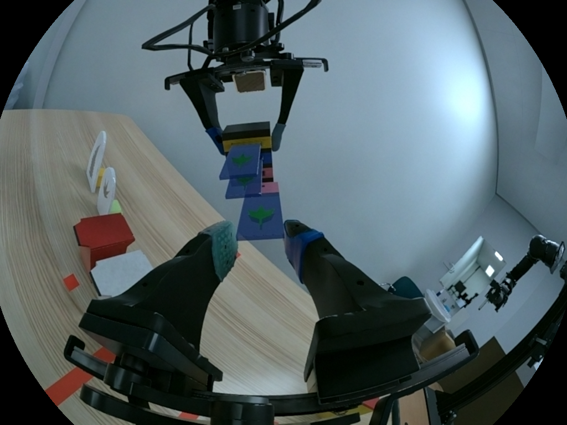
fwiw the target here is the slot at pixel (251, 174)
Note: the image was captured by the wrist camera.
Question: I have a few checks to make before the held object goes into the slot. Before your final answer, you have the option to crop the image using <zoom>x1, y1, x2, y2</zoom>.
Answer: <zoom>160, 130, 330, 300</zoom>
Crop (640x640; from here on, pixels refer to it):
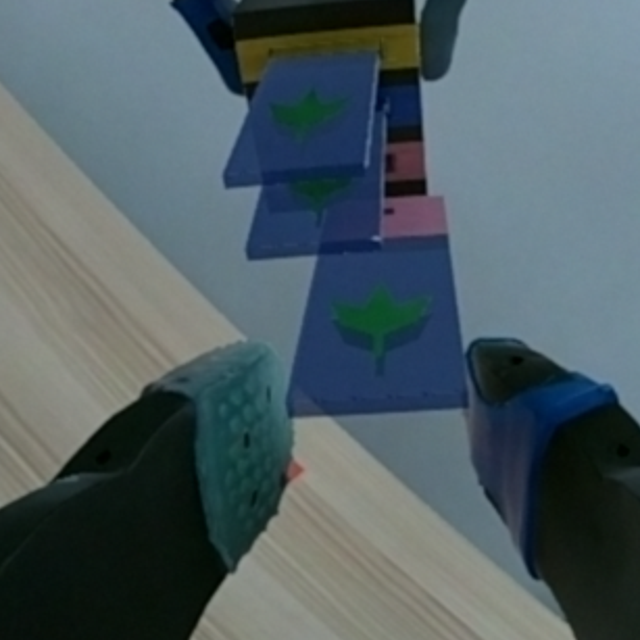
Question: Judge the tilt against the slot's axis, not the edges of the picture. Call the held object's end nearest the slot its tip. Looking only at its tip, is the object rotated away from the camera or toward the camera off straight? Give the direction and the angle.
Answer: Away from the camera, 11°
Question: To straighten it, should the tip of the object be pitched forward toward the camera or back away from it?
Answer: The tip should be pitched forward toward the camera.
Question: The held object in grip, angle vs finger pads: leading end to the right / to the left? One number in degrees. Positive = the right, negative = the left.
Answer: -1
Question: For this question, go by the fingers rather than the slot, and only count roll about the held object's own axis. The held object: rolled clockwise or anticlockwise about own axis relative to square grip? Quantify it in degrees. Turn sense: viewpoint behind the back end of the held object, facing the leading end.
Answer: 0°
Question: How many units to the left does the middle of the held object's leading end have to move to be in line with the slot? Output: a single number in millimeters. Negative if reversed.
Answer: 11.5
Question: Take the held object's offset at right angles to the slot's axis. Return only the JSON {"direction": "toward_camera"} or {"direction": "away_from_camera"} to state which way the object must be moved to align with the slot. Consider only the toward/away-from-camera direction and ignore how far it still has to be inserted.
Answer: {"direction": "away_from_camera"}
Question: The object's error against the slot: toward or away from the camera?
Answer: Toward
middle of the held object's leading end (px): (386, 205)
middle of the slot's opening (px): (342, 165)
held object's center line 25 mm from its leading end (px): (384, 251)
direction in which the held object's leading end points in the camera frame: [-0.07, -0.49, 0.87]
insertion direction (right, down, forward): [-0.06, -0.65, 0.76]
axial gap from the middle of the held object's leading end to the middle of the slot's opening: 29.6 mm
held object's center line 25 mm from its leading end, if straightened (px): (384, 272)
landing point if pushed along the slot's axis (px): (389, 143)
